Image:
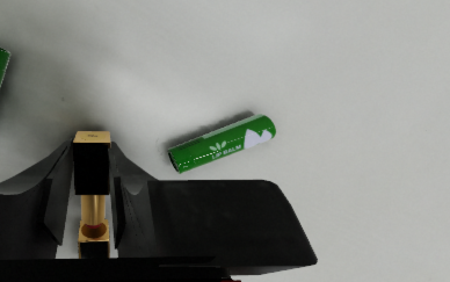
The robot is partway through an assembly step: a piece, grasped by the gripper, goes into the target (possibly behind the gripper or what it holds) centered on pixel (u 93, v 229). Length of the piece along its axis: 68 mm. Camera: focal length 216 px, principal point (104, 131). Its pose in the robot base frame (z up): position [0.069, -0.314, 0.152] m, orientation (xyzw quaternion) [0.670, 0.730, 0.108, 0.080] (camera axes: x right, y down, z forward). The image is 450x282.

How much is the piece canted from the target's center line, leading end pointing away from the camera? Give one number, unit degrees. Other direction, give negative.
2
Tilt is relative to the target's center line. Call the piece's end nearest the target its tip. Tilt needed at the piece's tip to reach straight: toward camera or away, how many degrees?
Toward, 2°
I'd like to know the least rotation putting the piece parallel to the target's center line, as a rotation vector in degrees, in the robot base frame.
[0, -2, 1]
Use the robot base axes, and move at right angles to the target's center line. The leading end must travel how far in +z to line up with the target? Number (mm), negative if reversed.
-3.1
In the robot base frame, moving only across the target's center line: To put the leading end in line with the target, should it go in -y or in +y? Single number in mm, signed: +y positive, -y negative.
0.2
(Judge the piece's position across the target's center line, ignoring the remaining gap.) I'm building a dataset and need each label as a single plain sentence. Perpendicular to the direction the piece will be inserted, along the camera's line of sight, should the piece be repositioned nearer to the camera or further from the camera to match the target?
It should be repositioned further from the camera.
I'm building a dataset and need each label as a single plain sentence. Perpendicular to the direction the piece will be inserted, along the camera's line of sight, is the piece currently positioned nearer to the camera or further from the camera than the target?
It is positioned nearer to the camera.
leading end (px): (93, 223)
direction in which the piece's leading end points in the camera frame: [-0.01, 0.95, 0.30]
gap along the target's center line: 7.9 mm
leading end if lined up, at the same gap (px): (93, 220)
